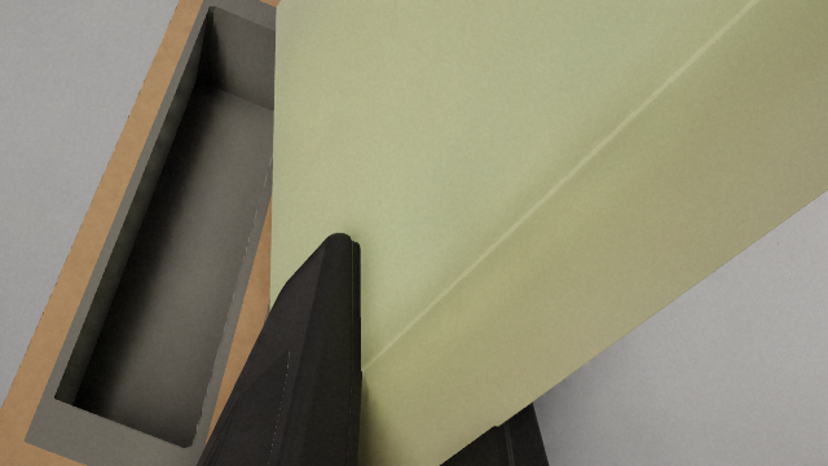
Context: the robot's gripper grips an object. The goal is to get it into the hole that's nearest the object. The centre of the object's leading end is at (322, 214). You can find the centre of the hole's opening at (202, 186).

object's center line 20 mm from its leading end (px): (409, 112)
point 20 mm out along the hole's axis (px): (225, 82)
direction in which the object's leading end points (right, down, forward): [-0.55, 0.56, 0.62]
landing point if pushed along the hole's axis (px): (303, 265)
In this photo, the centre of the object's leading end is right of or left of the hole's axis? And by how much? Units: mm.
16.0 mm right
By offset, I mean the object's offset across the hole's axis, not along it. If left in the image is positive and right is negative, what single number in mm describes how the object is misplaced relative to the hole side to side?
-16.0 mm
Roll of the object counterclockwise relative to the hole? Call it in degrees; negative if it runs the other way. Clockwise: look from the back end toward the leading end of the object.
10
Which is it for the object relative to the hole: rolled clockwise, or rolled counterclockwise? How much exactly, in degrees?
10° counterclockwise
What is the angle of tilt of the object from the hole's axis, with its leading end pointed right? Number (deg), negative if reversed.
-15
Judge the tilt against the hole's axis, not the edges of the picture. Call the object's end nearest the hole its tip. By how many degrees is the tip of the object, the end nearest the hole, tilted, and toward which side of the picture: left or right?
15° to the left
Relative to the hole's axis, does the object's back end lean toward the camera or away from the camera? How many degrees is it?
4° away
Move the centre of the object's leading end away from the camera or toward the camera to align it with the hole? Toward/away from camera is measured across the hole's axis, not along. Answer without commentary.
away
